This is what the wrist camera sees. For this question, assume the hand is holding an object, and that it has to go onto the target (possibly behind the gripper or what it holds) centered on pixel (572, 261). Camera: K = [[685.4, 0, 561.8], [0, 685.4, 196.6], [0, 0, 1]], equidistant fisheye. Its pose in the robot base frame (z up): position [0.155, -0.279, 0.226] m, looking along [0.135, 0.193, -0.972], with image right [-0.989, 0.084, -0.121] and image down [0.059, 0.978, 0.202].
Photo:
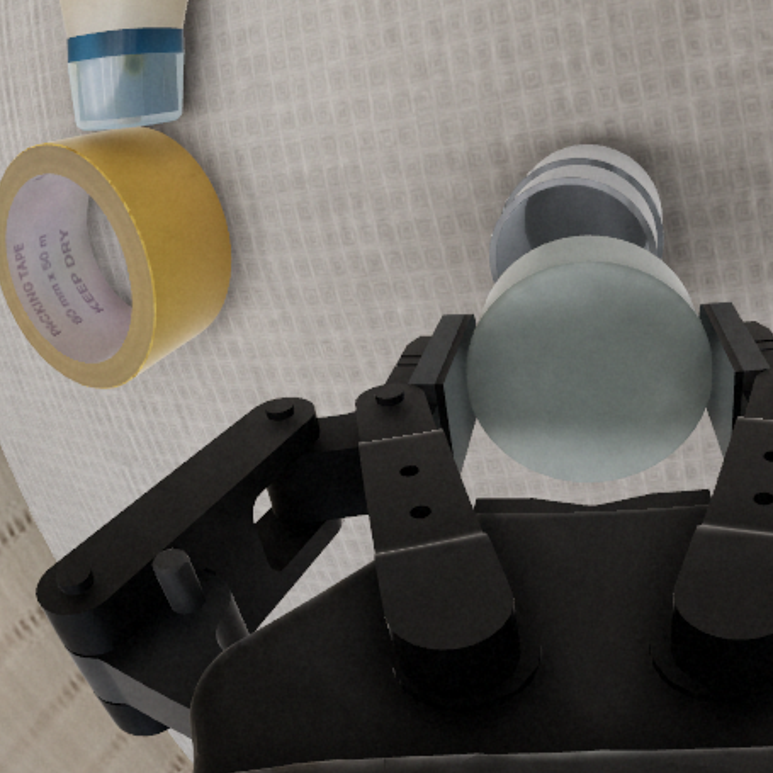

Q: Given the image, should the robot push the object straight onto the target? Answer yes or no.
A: No. Swing the object's rear end 5.1° left and 2.1° to the far side, pivoting on its leading end. Move the object 9.2 mm left and 10.2 mm to the near side. Then push it straight on.
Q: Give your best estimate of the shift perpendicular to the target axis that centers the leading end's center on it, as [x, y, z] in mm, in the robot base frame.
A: [5.4, -12.7, 0.0]
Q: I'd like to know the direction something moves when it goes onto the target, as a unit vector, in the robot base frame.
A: [0.00, 0.00, -1.00]
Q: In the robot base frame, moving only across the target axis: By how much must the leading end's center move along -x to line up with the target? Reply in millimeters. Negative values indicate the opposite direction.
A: -5.4
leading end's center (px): (588, 341)
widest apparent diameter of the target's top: 170 px
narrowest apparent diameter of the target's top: 159 px
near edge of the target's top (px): (594, 179)
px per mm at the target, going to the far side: 3.6
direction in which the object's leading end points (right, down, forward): [0.03, -0.19, 0.98]
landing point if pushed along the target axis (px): (596, 305)
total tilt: 5.5°
